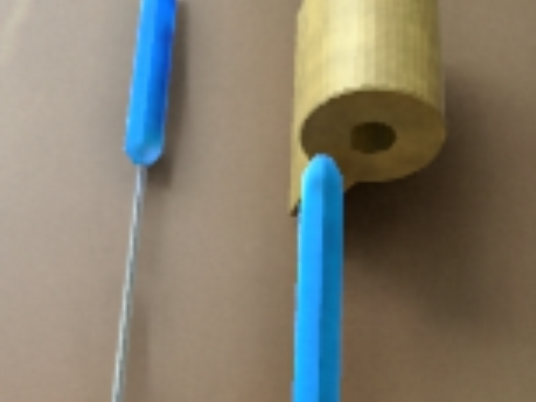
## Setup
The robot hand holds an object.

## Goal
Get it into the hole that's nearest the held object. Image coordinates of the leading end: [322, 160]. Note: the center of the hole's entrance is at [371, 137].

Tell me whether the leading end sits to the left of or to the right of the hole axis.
left
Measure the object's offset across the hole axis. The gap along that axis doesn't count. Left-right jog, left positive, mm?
-6.9 mm
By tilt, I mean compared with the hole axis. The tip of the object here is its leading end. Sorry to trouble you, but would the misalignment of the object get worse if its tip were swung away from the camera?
No
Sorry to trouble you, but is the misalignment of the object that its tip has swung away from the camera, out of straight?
No
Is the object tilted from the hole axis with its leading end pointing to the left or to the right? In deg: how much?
0 degrees
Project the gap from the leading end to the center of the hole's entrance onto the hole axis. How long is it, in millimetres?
4.4 mm
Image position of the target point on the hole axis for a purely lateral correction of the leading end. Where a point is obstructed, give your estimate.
[371, 162]
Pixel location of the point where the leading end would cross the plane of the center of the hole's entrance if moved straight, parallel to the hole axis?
[323, 136]
